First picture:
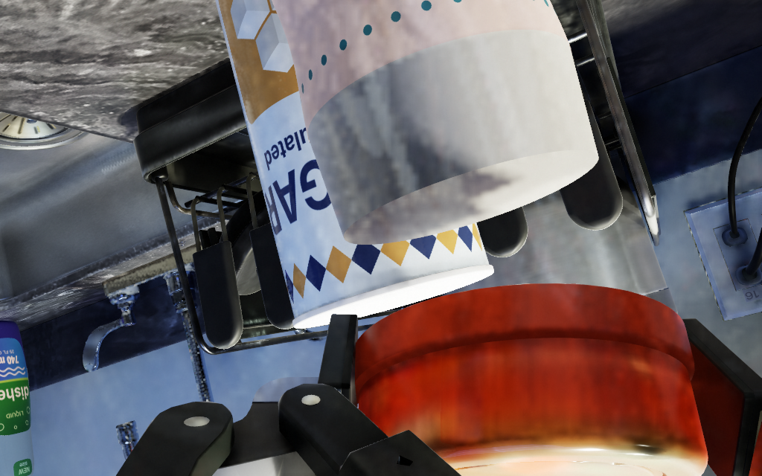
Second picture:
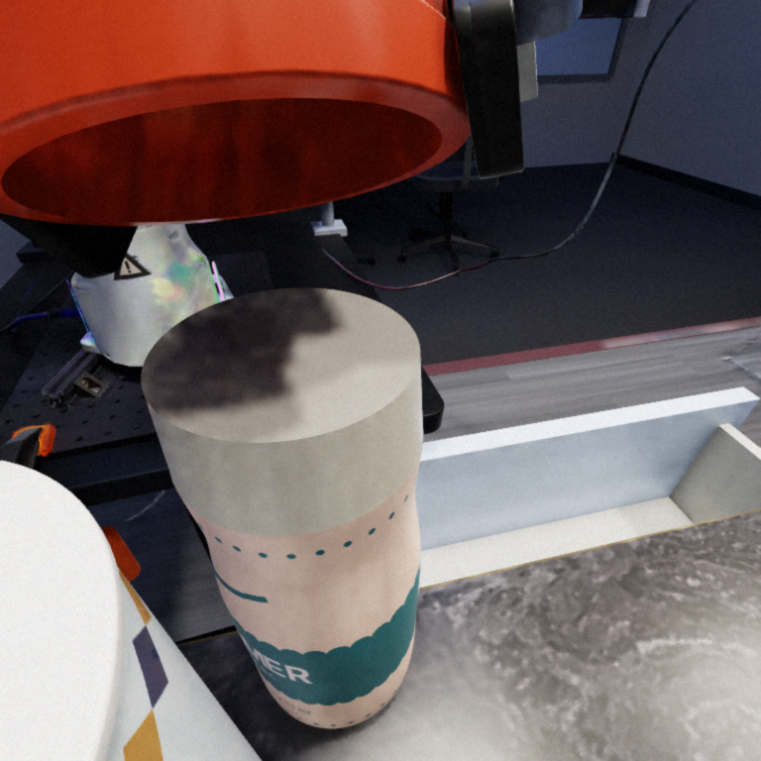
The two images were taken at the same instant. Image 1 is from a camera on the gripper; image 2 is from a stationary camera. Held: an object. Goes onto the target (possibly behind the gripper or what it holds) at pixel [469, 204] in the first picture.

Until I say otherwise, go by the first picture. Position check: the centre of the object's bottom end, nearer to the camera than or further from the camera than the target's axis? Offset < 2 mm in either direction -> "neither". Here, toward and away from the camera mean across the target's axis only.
Further
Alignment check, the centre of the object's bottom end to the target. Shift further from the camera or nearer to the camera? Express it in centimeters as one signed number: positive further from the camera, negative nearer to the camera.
-0.48
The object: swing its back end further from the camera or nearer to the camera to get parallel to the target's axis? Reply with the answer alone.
Further
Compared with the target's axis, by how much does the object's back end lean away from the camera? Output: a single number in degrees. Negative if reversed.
-23.8
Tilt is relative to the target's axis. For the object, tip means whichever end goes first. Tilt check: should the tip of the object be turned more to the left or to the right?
left
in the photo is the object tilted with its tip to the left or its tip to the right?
right
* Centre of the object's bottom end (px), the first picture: x=512, y=352
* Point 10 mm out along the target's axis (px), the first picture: x=481, y=244
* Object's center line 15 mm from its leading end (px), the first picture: x=520, y=415
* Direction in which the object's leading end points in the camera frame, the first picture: [-0.01, -0.86, 0.52]
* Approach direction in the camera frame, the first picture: [-0.26, -0.95, 0.17]
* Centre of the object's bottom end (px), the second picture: x=248, y=182
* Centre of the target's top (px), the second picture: x=286, y=345
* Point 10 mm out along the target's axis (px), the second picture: x=279, y=307
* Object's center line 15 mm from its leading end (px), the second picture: x=225, y=84
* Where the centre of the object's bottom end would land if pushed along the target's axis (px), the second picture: x=280, y=357
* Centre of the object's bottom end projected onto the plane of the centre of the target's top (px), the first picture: x=468, y=208
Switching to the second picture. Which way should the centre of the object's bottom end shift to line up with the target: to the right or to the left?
Right
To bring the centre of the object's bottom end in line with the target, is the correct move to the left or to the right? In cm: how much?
Right, 0.17 cm
